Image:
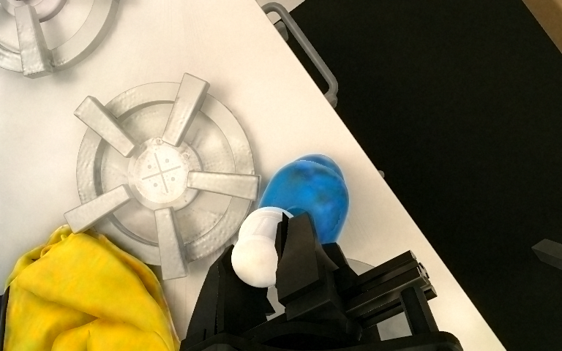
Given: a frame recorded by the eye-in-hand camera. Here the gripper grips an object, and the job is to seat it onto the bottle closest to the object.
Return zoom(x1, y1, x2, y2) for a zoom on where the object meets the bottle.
zoom(220, 170, 340, 290)
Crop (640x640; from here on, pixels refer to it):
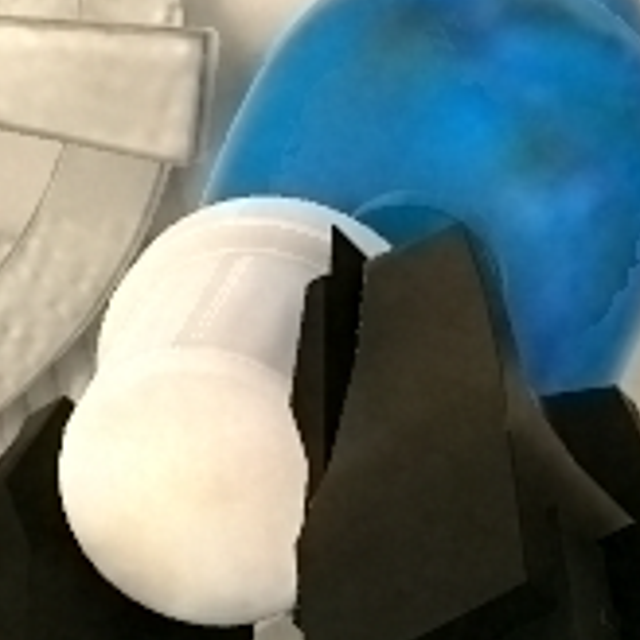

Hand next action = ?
Swing the object's tail end 6° right and 13° up in the image, pivoting on its leading end. Shift the object 8.9 mm right and 2.7 mm up in the image. Then push it straight on.
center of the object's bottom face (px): [279, 353]
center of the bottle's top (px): [406, 301]
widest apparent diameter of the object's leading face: 339 px
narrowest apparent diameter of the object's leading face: 304 px
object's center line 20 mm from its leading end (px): [214, 471]
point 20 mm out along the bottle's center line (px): [388, 343]
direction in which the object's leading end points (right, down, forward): [0.20, -0.25, 0.95]
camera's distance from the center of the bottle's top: 17.3 cm
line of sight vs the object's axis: 26°
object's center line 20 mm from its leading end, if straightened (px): [243, 406]
